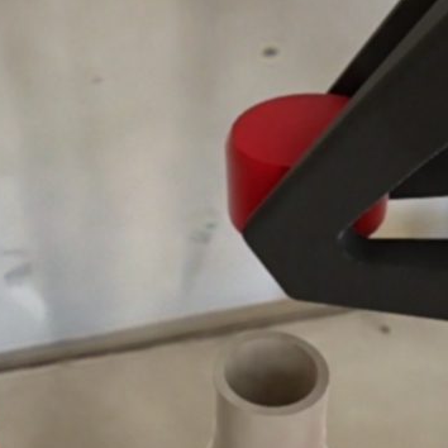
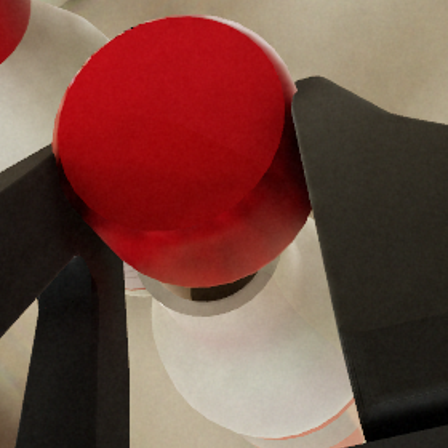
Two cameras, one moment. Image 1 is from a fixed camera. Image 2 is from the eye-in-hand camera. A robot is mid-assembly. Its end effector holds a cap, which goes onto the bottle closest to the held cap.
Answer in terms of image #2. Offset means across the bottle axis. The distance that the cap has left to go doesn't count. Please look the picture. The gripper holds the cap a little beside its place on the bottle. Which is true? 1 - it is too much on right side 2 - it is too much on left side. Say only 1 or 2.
1

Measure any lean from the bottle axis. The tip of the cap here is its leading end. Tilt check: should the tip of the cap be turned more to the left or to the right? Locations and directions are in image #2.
left

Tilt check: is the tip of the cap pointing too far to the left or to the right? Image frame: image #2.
right

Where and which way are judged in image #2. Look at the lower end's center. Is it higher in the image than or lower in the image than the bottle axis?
Lower
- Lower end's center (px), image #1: (305, 205)
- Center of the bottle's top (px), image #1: (270, 370)
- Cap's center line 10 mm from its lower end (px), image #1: (305, 152)
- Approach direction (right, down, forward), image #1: [0.08, 0.80, 0.59]
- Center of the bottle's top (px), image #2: (206, 239)
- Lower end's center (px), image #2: (204, 172)
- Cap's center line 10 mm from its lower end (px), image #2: (181, 136)
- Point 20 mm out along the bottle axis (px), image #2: (174, 195)
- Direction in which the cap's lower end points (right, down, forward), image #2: [0.19, 0.42, 0.89]
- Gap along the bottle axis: 33.6 mm
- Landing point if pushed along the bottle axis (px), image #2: (253, 253)
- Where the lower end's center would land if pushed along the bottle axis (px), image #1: (296, 353)

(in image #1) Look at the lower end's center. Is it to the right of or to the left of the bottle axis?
Right

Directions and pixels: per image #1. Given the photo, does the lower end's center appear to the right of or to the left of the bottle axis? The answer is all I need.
Right
